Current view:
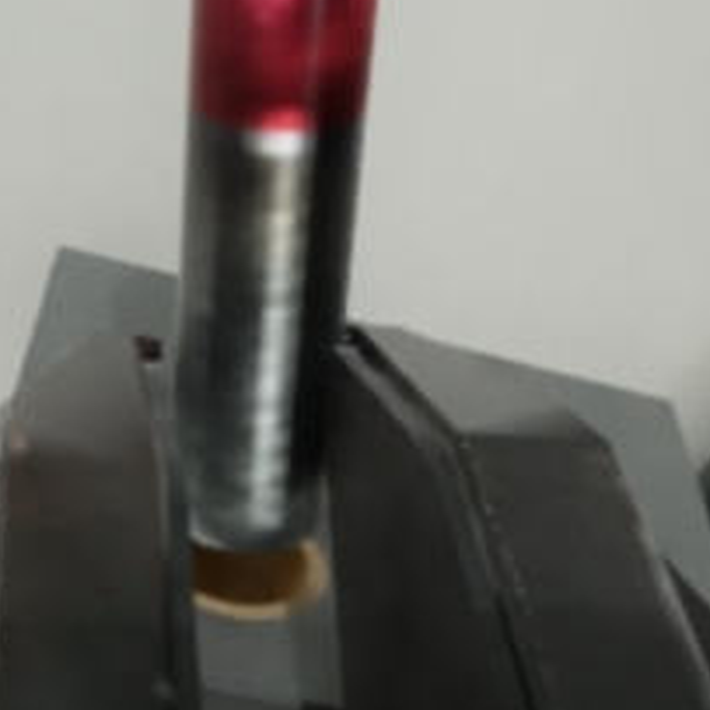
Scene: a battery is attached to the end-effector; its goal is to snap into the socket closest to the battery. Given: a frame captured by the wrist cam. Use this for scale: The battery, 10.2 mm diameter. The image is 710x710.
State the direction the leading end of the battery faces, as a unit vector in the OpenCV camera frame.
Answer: [-0.02, 0.85, 0.53]
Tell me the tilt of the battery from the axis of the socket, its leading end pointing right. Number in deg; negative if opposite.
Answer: 12
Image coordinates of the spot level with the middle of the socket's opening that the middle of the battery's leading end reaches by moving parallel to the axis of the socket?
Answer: (229, 565)
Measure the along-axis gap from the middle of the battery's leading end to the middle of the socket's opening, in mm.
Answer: 4 mm
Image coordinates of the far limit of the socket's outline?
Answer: (243, 506)
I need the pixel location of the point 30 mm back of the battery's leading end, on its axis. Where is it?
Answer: (277, 80)
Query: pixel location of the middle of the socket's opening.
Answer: (228, 550)
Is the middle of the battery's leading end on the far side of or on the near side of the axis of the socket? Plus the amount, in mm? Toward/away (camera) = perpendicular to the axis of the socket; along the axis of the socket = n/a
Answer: near side, 2 mm
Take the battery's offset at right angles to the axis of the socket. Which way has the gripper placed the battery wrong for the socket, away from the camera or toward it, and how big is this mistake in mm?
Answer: Toward the camera, 2 mm.
